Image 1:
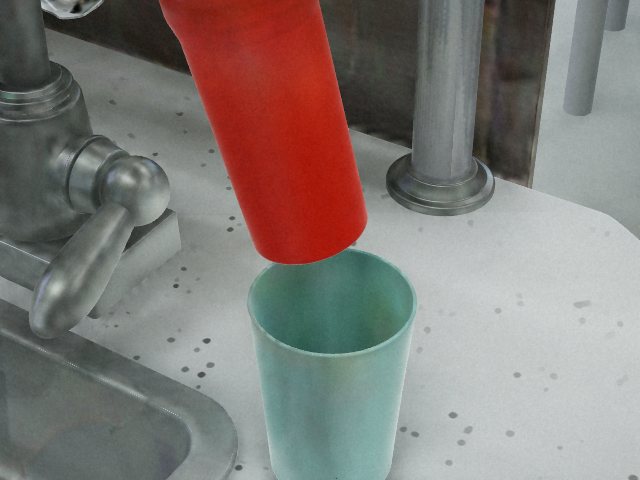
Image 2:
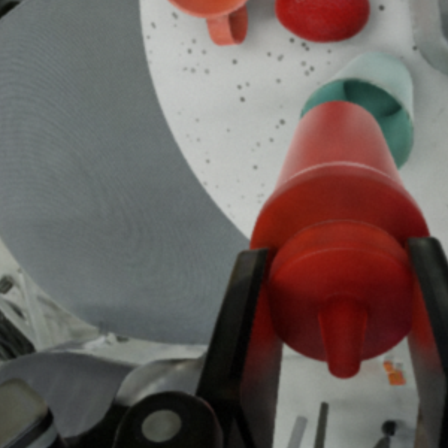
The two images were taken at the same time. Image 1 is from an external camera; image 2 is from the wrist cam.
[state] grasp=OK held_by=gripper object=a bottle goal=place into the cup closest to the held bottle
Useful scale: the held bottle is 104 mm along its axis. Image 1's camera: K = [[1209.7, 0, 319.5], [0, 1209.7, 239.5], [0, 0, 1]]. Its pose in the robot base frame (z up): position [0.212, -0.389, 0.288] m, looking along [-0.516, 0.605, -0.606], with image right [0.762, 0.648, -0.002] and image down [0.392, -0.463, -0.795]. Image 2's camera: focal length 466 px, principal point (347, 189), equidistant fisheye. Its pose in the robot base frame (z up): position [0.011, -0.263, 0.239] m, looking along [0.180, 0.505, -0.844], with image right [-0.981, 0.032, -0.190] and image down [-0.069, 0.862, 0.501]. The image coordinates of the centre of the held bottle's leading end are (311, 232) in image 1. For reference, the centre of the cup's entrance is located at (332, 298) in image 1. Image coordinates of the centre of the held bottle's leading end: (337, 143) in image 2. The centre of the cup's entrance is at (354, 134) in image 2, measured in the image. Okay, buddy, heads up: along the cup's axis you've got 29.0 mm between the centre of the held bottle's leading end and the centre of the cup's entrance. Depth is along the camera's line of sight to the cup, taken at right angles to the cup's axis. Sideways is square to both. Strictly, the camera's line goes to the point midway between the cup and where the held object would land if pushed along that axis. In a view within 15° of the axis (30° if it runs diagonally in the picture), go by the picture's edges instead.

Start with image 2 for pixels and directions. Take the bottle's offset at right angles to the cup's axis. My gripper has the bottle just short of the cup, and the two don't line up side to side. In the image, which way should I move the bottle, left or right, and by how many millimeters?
Right, 4 mm
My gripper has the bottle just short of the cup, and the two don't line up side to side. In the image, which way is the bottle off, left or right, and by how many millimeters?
Left, 4 mm
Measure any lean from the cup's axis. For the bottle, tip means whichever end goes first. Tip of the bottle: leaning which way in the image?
Left
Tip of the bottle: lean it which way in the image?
Right
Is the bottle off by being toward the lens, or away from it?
Toward the lens, 8 mm.
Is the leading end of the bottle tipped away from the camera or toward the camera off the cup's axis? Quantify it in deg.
away, 11 degrees
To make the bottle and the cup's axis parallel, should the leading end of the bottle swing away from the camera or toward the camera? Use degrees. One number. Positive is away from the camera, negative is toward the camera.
-11
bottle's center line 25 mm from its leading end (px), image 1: (288, 152)
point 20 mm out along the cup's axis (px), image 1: (332, 242)
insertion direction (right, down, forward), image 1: [0.00, 0.80, 0.61]
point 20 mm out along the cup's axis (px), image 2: (345, 156)
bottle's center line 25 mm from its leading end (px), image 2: (338, 170)
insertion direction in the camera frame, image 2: [0.19, -0.50, 0.84]
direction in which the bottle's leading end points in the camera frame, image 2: [-0.03, -0.41, 0.91]
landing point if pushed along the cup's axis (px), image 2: (353, 113)
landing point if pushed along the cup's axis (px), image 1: (312, 315)
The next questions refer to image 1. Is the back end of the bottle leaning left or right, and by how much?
Left, 14°
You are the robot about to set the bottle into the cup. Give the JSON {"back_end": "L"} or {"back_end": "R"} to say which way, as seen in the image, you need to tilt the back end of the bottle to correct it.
{"back_end": "R"}
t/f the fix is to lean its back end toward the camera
true
